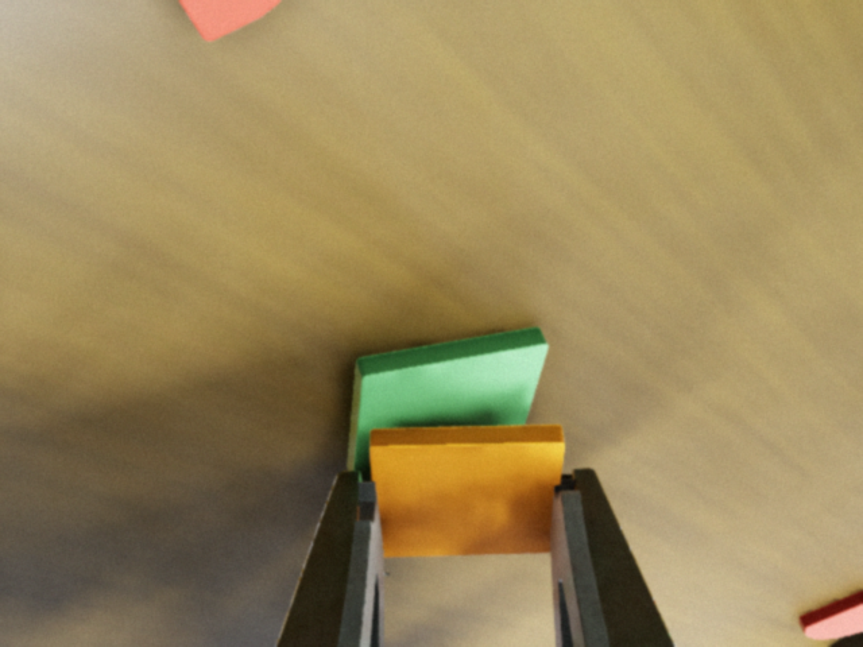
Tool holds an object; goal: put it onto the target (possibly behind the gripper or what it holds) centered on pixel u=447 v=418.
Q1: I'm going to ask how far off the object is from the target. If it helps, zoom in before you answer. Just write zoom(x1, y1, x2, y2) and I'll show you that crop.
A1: zoom(270, 317, 600, 647)
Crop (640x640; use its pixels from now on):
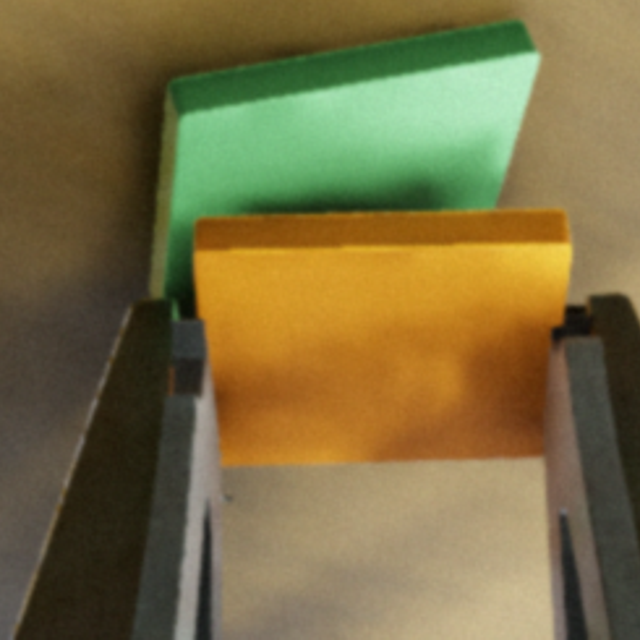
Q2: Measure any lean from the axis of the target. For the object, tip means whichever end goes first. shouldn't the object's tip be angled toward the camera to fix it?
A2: yes
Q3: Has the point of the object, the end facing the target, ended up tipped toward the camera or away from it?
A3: Away from it
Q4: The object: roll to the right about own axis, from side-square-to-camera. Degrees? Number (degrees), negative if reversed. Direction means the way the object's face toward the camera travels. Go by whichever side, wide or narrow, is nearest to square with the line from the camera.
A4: 2.9
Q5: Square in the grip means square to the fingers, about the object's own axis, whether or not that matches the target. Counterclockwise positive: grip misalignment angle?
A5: -1.5°
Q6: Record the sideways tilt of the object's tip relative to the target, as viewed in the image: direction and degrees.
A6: Right, 14.2°
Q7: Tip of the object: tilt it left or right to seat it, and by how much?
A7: Left by 14.2°
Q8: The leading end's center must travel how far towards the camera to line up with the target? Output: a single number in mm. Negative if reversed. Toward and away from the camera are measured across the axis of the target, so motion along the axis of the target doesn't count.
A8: 8.2
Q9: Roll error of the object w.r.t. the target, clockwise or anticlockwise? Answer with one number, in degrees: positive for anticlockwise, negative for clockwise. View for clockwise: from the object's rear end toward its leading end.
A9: 5.9
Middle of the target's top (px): (343, 198)
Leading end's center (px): (378, 325)
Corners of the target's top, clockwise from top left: (179, 117), (545, 52), (480, 264), (158, 331)
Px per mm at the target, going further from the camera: 7.7
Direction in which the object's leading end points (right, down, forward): [-0.02, -0.70, 0.72]
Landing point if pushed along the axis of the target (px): (352, 259)
